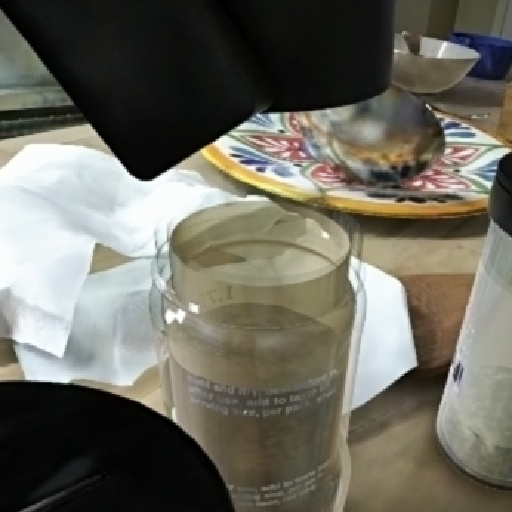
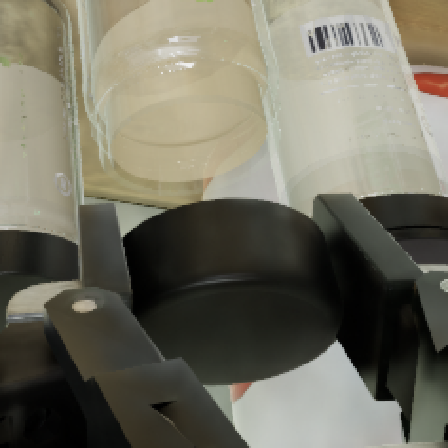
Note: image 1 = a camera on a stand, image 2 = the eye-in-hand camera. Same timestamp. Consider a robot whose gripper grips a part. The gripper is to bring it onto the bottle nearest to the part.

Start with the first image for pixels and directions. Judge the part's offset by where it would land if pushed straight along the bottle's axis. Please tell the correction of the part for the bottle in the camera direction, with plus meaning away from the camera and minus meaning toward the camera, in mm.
-1.9 mm
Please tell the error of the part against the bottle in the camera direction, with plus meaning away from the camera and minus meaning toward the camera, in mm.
+1.9 mm
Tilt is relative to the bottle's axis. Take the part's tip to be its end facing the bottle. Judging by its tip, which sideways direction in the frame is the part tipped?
Right
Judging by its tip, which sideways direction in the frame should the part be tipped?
Left
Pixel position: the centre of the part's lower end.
(265, 80)
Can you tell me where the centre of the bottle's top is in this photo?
(263, 228)
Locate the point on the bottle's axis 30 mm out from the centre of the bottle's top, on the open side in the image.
(265, 53)
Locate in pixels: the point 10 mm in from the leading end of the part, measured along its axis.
(258, 9)
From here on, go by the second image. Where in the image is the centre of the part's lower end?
(216, 260)
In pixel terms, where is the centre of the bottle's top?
(189, 149)
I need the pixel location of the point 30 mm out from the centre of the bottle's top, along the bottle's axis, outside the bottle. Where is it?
(209, 283)
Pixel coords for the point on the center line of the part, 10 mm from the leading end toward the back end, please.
(223, 306)
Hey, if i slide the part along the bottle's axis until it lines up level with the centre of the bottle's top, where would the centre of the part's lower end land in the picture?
(198, 147)
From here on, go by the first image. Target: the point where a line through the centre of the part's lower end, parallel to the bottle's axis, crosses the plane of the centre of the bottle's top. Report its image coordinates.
(263, 223)
